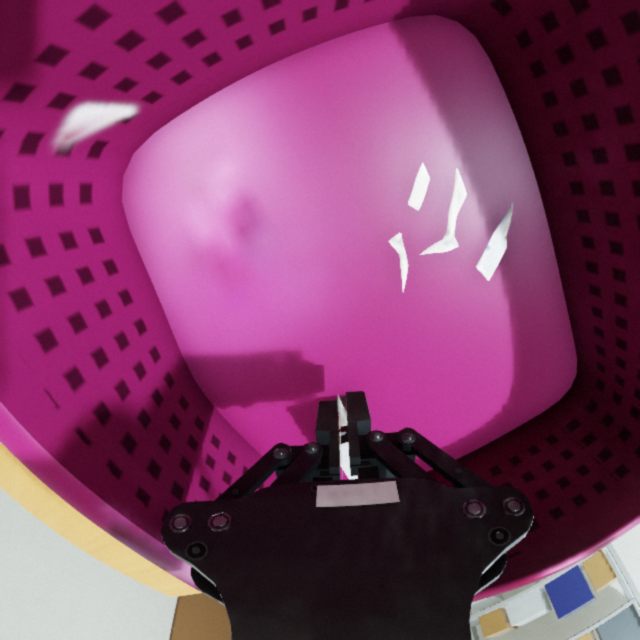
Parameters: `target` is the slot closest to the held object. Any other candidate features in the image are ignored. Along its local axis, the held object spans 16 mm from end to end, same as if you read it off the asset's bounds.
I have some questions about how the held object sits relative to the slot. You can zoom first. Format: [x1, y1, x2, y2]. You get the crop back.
[300, 380, 400, 480]
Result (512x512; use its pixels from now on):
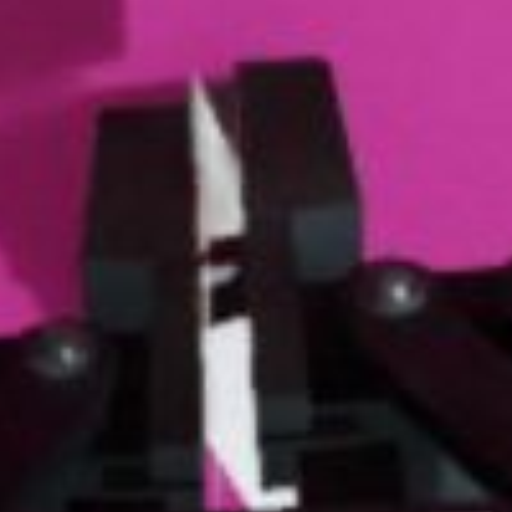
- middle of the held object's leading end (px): (223, 236)
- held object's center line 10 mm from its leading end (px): (206, 134)
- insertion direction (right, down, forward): [0.40, 0.83, 0.38]
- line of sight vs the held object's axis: 52 degrees
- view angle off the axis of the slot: 48 degrees
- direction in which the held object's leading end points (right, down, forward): [0.17, 0.93, 0.32]
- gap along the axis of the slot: 5 mm
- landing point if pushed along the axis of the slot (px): (246, 277)
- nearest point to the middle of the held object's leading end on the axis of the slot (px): (185, 236)

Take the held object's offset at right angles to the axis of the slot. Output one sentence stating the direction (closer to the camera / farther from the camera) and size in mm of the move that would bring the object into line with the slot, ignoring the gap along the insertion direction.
Move it 2 mm farther from the camera.

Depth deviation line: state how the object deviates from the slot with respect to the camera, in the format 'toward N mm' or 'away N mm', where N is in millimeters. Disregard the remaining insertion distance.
toward 2 mm

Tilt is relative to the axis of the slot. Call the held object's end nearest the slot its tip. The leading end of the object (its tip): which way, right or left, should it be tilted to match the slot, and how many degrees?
Right, 15°

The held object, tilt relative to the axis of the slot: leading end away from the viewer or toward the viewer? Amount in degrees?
1 degree toward

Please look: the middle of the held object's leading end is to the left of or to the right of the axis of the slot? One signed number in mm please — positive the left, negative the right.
-3
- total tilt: 15 degrees
